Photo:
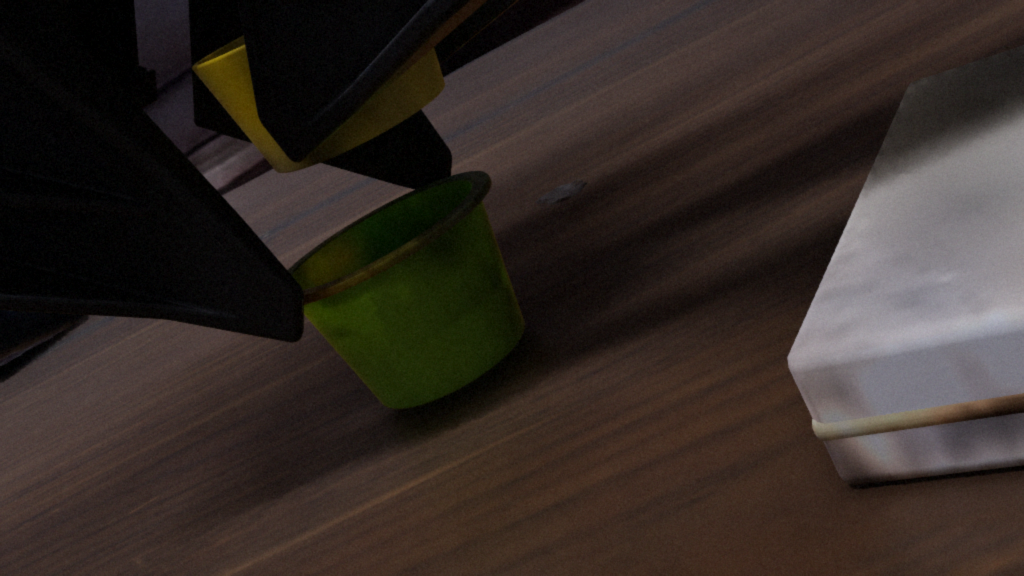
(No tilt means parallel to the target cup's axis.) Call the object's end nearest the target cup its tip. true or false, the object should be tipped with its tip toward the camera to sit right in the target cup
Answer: true
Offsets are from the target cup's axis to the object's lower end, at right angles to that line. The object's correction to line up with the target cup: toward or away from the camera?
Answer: Toward
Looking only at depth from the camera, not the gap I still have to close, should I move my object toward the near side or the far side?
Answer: Toward the near side.
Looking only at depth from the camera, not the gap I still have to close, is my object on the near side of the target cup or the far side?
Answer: It's on the far side.
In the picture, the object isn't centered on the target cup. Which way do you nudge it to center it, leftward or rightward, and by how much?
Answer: Leftward, 8.3 mm
